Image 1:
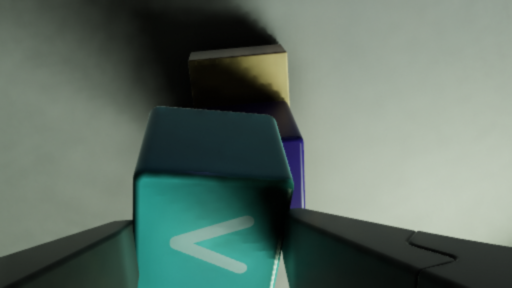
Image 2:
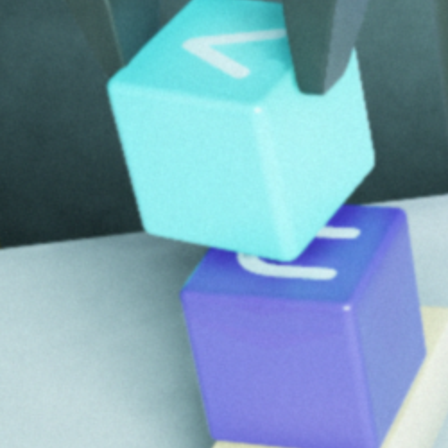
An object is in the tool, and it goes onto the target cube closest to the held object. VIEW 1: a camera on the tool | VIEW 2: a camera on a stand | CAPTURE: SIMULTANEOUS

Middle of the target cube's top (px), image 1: [249, 193]
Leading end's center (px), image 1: [209, 162]
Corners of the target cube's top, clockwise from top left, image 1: [185, 147], [304, 136], [307, 234], [199, 245]
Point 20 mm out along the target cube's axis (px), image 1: [255, 238]
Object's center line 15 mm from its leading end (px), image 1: [209, 197]
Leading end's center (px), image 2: [260, 199]
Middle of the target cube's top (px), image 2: [293, 248]
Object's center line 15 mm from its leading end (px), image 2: [243, 123]
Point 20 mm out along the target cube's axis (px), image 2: [273, 138]
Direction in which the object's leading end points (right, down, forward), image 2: [0.21, 0.79, 0.58]
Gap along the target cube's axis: 1.9 mm
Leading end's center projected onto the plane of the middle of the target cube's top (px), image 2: [262, 209]
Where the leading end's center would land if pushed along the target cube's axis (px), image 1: [209, 159]
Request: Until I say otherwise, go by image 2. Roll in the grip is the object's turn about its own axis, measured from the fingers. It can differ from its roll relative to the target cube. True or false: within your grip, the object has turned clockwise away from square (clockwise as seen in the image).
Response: True
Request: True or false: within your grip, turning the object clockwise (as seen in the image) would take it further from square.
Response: True
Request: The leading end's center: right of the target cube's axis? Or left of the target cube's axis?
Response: Left
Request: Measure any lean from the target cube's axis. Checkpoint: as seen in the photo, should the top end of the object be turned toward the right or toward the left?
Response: right
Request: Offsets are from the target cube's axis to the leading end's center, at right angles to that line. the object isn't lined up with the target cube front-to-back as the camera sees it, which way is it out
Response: back, away from the camera
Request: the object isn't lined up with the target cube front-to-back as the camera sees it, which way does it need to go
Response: forward, toward the camera
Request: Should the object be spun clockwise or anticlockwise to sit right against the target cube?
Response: anticlockwise
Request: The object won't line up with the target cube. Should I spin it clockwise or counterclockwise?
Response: Spin it 11° counterclockwise.
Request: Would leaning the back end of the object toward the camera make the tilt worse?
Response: Yes
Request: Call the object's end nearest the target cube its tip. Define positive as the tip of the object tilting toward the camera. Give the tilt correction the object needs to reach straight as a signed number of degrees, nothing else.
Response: 4
